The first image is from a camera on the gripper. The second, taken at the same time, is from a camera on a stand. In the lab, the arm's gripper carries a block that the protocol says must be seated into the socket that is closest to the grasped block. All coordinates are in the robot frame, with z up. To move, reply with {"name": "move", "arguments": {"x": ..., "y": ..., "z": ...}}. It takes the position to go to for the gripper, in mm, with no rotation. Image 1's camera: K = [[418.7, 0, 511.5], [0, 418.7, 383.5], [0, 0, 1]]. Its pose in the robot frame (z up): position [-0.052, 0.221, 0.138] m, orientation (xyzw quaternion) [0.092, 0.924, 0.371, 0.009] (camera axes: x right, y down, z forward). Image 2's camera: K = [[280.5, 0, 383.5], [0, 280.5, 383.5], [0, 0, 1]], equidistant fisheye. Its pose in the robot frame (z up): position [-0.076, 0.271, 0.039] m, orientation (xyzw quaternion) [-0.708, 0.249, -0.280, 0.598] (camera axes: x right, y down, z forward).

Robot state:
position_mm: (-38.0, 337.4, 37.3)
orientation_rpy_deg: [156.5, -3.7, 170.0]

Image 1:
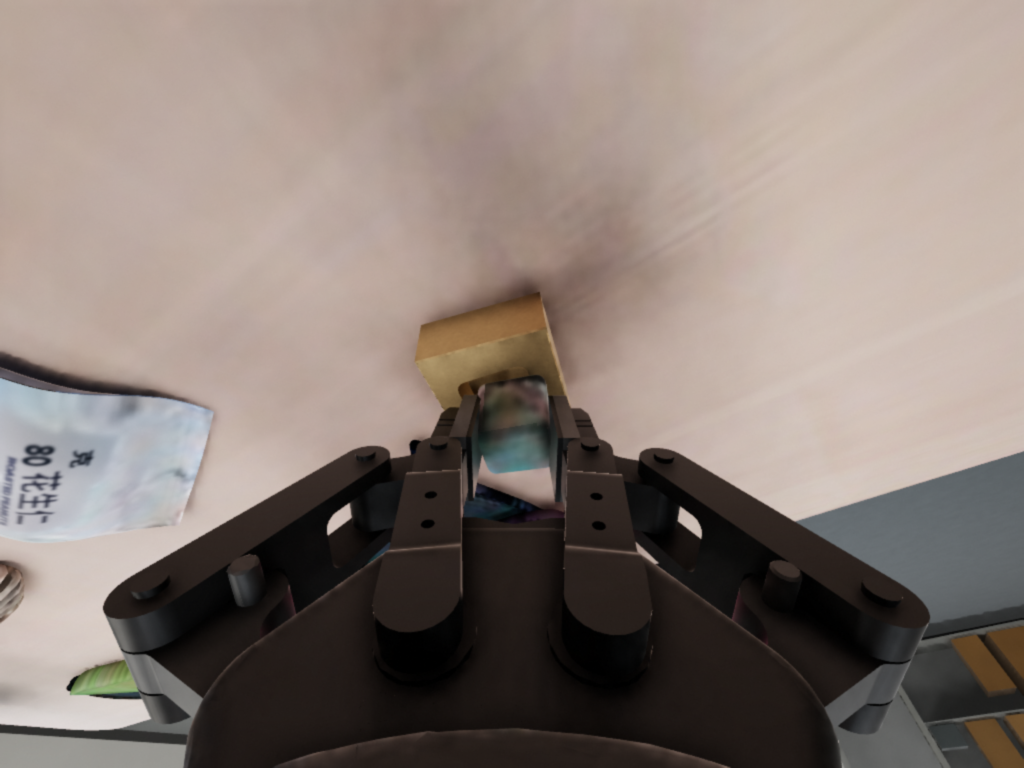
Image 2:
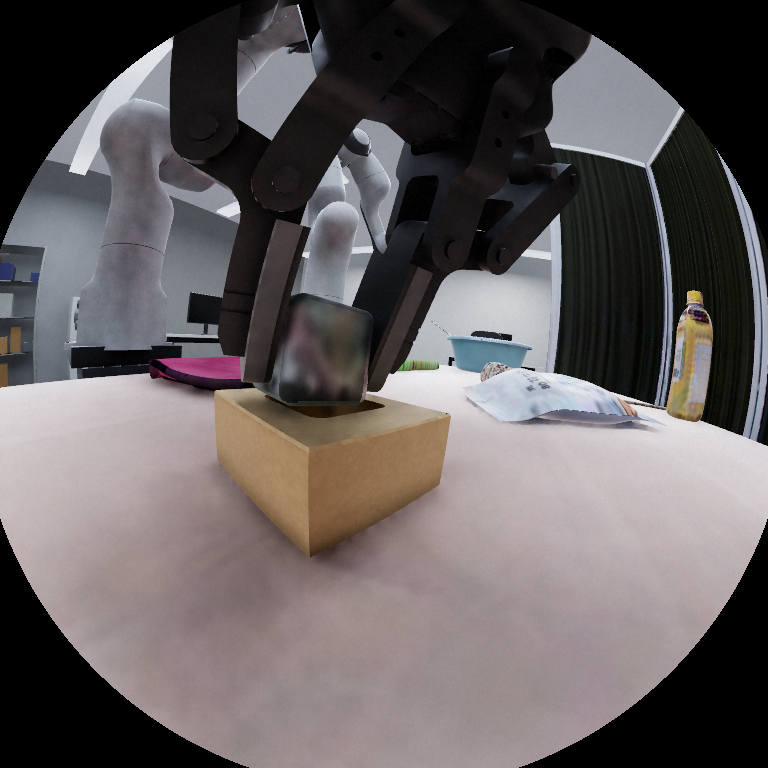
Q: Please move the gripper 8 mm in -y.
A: {"name": "move", "arguments": {"x": -38.0, "y": 329.4, "z": 37.3}}
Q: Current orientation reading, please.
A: [156.5, -3.7, 170.0]
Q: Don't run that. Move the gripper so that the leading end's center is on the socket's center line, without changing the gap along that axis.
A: {"name": "move", "arguments": {"x": -31.8, "y": 337.8, "z": 37.3}}
